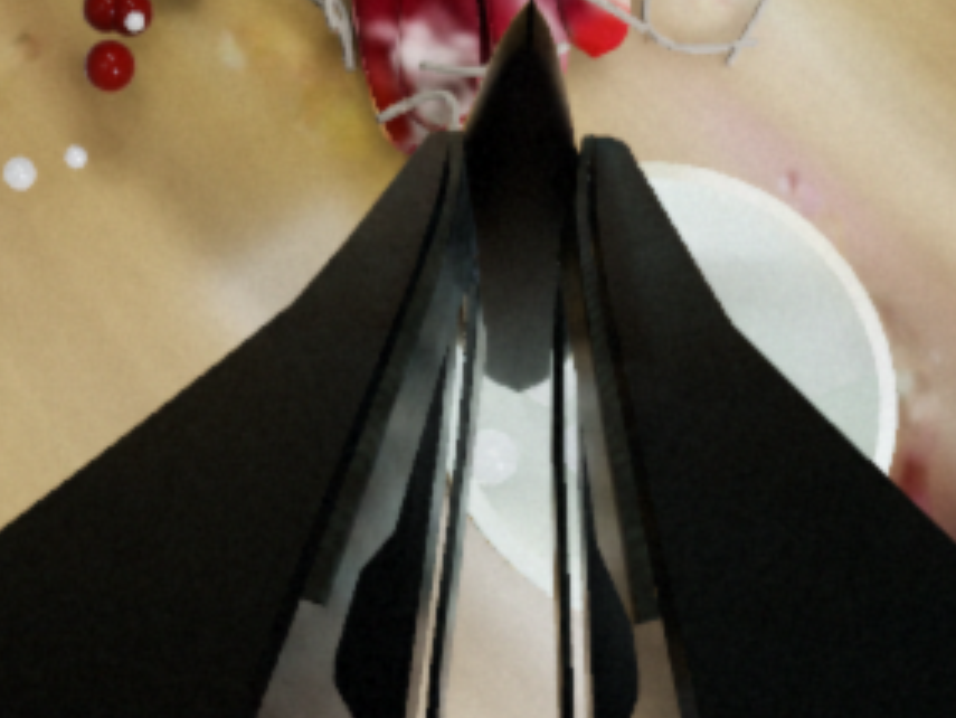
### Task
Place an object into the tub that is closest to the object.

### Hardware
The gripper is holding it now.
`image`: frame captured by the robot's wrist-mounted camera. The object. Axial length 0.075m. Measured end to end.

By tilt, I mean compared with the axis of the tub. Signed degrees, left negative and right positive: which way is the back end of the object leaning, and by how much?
-13°
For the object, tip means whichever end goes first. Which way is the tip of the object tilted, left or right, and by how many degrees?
Right, 13 degrees
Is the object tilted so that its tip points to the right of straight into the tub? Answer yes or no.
yes
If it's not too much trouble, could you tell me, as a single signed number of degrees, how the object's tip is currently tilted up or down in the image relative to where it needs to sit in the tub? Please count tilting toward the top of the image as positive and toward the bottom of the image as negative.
-8°
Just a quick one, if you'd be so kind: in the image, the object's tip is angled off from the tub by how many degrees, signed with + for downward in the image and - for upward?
+8°
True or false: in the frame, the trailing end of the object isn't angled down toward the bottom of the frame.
True
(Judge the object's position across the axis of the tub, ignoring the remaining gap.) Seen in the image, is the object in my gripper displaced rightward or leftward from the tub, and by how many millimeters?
Leftward, 25.3 mm
